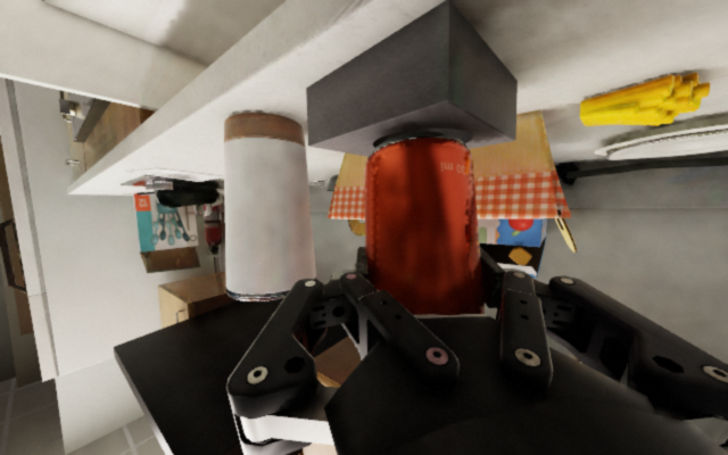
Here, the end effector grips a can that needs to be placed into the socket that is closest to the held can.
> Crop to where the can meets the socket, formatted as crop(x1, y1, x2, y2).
crop(240, 60, 520, 340)
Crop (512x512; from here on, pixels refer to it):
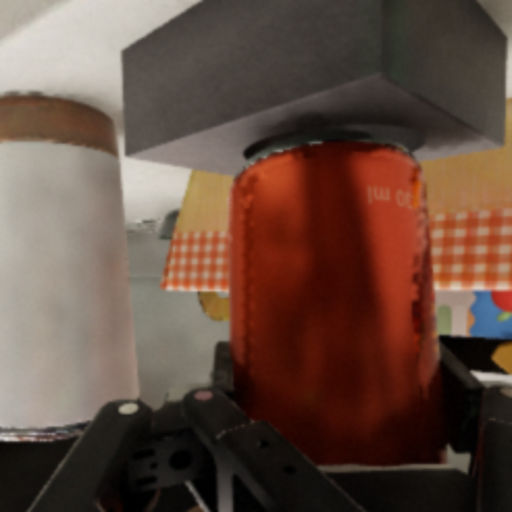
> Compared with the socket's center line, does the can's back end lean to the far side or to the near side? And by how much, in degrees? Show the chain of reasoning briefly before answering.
If it were straight, the can would be seen about 79° from end-on
It's seen about 65° from end-on
Its back end leans 79 - 65 = 14° to the near side, so its leading end points to the far side
=> 14° to the near side
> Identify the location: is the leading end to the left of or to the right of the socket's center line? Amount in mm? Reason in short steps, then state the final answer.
Leading end at (321, 167), socket at (330, 151)
Gap along the axis ≈ 9.6 mm
Pushed straight in, it lands at (320, 139)
Its miss has a component of 10.0 px left
Scale that way ≈ 2.79 px/mm
Offset = 10.0 / 2.79 = 3.6 mm
=> 3.6 mm left
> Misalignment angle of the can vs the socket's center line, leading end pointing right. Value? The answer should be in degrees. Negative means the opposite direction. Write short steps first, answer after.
Leading end at (321, 167)
50 mm back along its center line: (328, 308)
If it were straight, that would be at (321, 309)
The difference has a component of 6.3 px right
At about 2.94 px/mm, that's 6.3 / 2.94 = 2.1 mm
Its back end leans asin(2.1 / 50) = 2° that way, so its leading end points left
=> -2
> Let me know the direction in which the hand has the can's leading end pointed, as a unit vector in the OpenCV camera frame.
[-0.02, -0.99, 0.15]
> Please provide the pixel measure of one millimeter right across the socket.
2.7
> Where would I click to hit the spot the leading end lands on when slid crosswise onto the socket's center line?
(331, 176)
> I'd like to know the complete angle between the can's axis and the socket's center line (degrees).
13
